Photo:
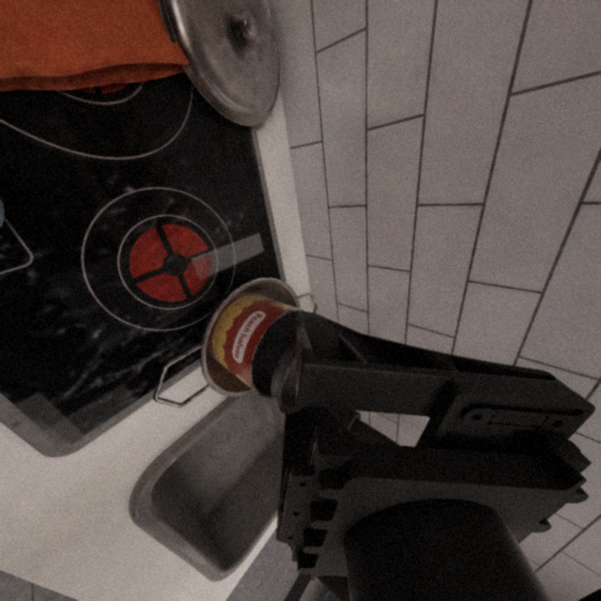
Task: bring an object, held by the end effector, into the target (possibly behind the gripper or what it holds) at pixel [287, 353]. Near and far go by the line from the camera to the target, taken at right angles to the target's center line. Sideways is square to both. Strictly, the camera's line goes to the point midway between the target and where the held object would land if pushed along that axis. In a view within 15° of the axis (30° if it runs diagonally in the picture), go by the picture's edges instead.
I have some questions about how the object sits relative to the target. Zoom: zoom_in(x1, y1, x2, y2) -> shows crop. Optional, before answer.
zoom_in(190, 260, 380, 450)
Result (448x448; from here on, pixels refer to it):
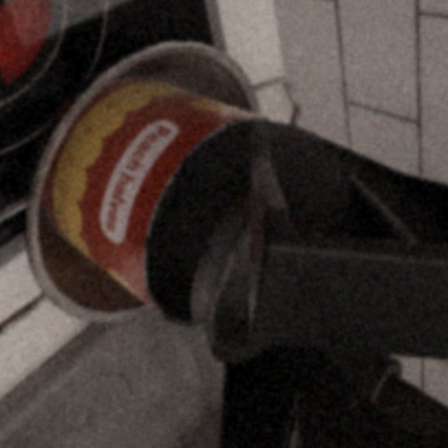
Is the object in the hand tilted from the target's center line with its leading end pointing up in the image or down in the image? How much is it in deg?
Up, 5°
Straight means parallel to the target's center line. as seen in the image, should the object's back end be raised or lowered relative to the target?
it should be raised.
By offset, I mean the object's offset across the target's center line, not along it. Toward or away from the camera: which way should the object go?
Toward the camera
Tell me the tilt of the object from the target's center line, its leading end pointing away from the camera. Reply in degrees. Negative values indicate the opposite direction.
-7
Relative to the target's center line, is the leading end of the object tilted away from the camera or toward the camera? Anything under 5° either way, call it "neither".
Toward
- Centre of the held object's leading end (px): [266, 243]
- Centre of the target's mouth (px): [229, 220]
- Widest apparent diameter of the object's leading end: 214 px
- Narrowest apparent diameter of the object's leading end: 93 px
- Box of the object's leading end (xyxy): [188, 149, 327, 336]
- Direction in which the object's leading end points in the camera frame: [-0.74, -0.37, 0.56]
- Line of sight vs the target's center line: 53°
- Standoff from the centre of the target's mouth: 11 mm
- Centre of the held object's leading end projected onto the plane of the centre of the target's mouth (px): [240, 229]
